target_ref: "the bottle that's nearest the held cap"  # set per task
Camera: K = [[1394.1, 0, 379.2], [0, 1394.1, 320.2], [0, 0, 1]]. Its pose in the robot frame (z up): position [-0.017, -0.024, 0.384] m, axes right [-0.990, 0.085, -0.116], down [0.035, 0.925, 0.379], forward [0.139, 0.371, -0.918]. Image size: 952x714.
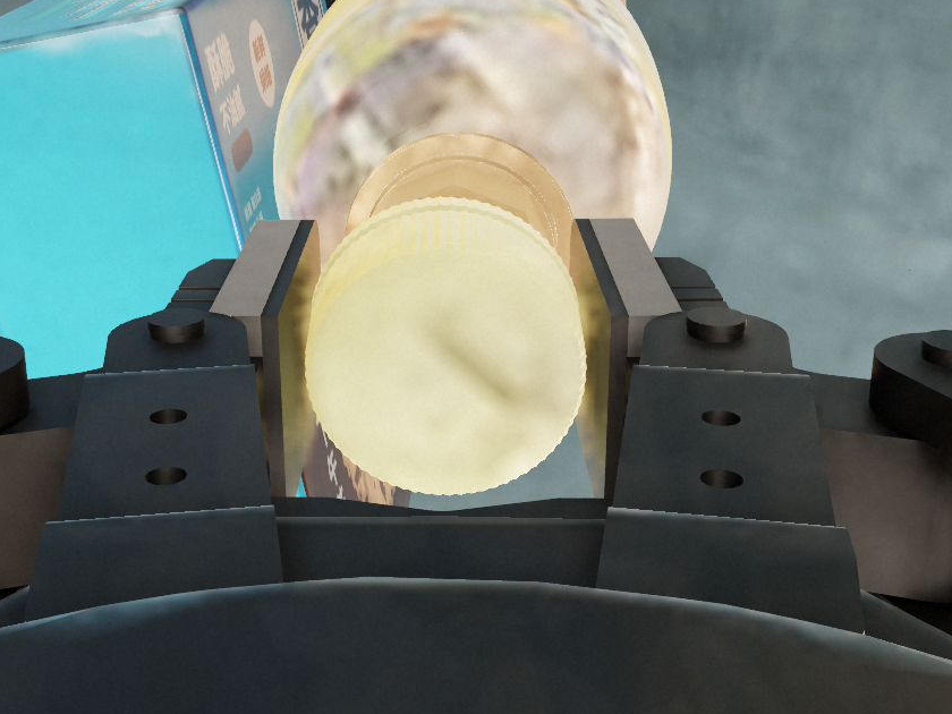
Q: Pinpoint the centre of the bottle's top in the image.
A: (455, 278)

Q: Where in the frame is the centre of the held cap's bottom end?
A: (444, 323)

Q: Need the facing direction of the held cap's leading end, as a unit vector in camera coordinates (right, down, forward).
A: [0.05, -0.40, 0.91]

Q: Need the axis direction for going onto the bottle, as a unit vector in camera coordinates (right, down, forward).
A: [0.12, -0.38, 0.92]

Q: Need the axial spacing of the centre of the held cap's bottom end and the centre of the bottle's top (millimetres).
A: 21.9

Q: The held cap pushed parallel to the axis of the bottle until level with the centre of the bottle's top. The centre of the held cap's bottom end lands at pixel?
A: (457, 258)

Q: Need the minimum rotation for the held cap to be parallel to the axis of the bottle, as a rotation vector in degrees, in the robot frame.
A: [2, 3, 0]

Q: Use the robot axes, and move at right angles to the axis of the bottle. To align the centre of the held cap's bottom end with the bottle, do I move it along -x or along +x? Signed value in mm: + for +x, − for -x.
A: 0.4

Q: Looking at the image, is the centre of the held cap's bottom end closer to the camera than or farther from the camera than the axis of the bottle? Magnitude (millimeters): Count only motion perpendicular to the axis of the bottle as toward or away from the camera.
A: 2.7 mm closer

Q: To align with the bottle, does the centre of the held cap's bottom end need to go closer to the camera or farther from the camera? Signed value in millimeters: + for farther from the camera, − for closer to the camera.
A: 2.7

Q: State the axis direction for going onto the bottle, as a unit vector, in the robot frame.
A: [0.00, 0.00, -1.00]

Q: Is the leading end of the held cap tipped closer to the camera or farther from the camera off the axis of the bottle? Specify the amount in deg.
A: 1° closer

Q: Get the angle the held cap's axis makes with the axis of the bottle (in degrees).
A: 4
